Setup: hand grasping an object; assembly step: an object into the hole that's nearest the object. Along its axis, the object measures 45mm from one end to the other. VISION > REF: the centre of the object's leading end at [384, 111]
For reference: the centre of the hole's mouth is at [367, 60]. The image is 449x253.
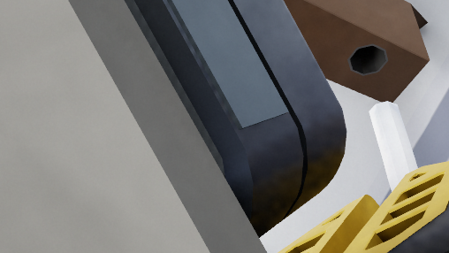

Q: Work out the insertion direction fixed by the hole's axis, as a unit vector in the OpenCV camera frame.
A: [-0.17, -0.71, 0.68]
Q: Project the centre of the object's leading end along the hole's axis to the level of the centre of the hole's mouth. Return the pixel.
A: [368, 46]
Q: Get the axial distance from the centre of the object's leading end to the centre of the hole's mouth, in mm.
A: 29.1 mm
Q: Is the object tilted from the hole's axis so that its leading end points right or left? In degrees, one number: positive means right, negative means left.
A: -1
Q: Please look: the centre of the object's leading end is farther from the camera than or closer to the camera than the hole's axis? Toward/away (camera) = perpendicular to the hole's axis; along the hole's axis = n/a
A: closer
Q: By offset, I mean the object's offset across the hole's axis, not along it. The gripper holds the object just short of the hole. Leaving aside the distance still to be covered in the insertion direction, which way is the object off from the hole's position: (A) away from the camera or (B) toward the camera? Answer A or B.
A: B
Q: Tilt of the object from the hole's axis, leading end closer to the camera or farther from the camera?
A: closer
